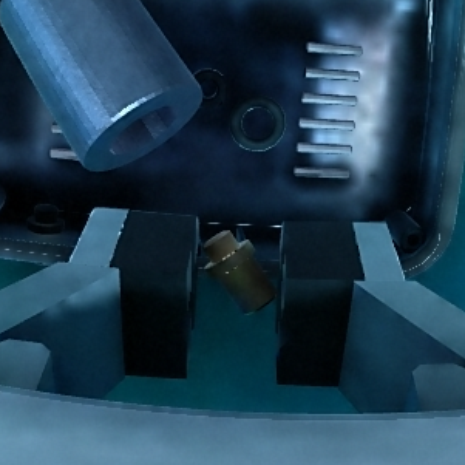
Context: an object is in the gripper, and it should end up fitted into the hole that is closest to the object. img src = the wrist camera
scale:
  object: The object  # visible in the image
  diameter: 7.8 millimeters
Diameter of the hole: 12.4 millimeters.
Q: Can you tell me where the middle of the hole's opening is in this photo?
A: (144, 130)
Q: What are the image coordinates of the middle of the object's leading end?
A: (214, 237)
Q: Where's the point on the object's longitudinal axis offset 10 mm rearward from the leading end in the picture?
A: (253, 293)
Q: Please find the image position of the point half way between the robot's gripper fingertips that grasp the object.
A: (238, 253)
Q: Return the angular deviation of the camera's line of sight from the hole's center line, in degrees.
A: 71°
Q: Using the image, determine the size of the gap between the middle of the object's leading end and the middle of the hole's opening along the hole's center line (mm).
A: 19.8 mm
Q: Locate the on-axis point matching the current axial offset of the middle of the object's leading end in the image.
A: (217, 237)
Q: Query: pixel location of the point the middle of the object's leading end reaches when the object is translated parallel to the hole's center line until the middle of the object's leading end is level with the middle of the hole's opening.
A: (140, 129)
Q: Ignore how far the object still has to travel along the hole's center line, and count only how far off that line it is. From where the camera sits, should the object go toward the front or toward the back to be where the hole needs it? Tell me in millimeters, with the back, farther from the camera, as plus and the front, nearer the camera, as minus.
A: +1.7 mm
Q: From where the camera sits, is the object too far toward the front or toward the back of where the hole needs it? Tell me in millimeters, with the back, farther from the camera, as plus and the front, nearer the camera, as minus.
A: -1.7 mm
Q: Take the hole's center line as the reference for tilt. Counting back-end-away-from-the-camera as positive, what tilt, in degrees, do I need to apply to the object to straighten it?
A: -14 degrees
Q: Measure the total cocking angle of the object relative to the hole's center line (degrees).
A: 14°
